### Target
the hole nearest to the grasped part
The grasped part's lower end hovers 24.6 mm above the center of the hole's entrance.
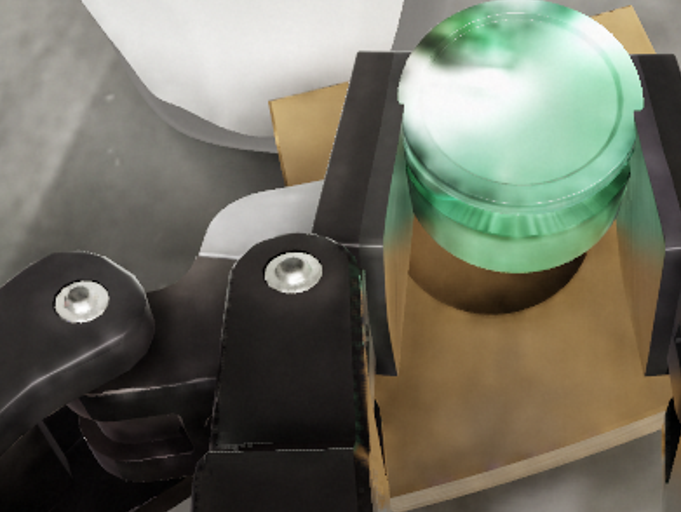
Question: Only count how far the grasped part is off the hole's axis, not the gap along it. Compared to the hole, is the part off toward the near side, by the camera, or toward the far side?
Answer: Toward the near side, 3 mm.
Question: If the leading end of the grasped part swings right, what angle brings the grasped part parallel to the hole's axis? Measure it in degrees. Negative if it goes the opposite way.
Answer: 1
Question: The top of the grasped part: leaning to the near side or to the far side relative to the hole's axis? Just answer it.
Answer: Far side
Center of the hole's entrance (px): (491, 218)
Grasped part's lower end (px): (515, 170)
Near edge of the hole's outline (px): (493, 314)
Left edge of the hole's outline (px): (390, 218)
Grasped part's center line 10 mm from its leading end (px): (516, 135)
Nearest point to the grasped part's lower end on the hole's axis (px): (487, 154)
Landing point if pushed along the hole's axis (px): (514, 232)
